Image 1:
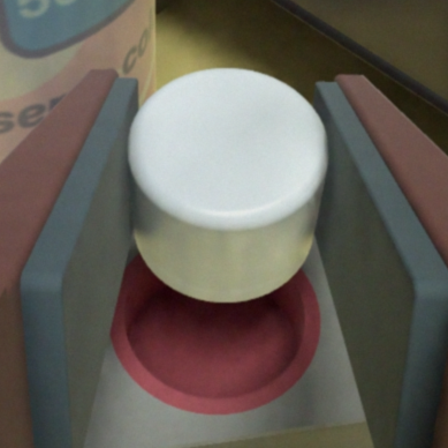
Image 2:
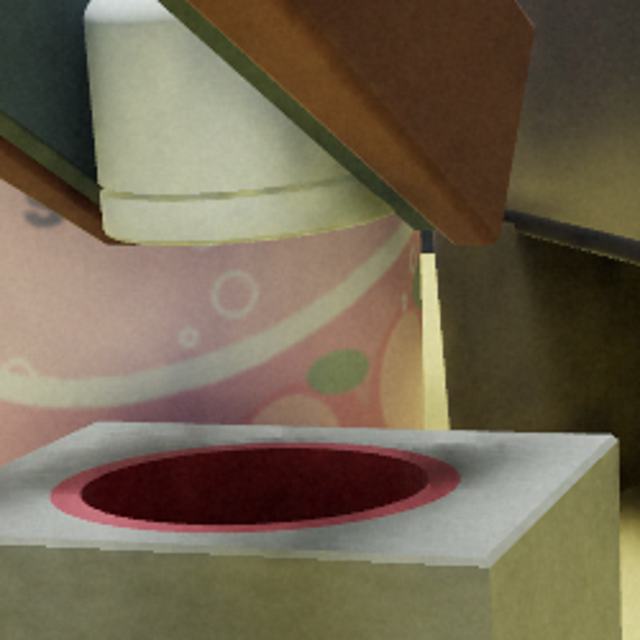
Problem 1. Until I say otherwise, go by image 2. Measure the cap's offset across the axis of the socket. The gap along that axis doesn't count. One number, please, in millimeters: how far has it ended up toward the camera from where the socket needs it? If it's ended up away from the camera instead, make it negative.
-1 mm
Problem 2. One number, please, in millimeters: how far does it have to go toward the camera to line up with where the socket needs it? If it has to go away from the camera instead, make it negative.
+1 mm
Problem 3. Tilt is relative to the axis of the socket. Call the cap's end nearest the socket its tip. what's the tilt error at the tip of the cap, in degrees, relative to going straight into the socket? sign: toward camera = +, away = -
-3°
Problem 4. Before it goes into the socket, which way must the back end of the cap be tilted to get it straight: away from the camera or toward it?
The back end must be tilted 3° away from the camera.
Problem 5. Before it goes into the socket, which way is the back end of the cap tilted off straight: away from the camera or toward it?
The back end is tilted 3° toward the camera.
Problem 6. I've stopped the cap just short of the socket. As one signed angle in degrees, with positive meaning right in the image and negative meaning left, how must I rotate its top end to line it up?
3°
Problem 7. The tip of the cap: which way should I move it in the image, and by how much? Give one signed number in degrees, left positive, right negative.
3°
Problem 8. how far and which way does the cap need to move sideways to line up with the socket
1 mm left
